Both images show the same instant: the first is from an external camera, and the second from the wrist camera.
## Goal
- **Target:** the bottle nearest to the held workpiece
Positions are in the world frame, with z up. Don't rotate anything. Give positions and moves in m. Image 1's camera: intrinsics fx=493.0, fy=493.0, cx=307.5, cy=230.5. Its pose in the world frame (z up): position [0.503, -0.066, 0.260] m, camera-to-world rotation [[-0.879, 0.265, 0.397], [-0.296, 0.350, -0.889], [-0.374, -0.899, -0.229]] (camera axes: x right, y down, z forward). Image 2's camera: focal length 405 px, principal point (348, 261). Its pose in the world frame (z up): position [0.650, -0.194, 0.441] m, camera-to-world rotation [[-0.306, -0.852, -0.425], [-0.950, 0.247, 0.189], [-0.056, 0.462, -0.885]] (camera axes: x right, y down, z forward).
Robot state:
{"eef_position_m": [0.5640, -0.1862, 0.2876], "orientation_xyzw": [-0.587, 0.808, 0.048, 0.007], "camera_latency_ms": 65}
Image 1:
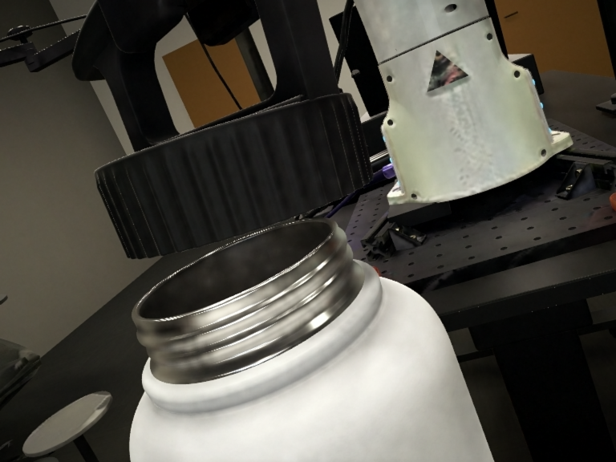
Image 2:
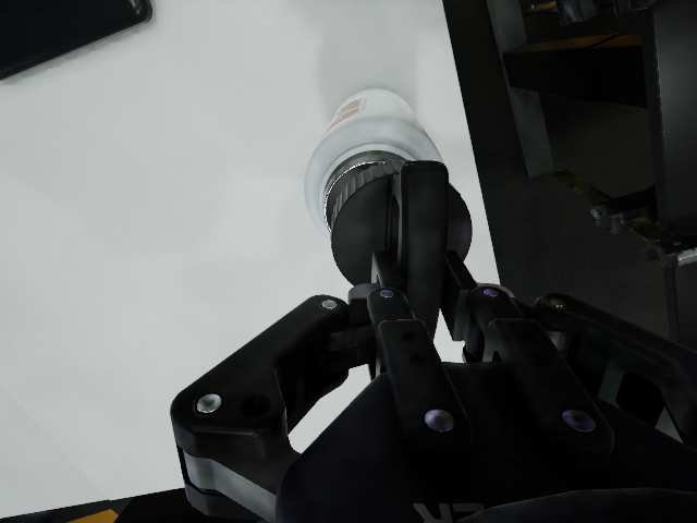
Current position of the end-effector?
[0.5640, -0.1862, 0.2876]

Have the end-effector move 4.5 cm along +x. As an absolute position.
[0.6090, -0.1862, 0.2876]
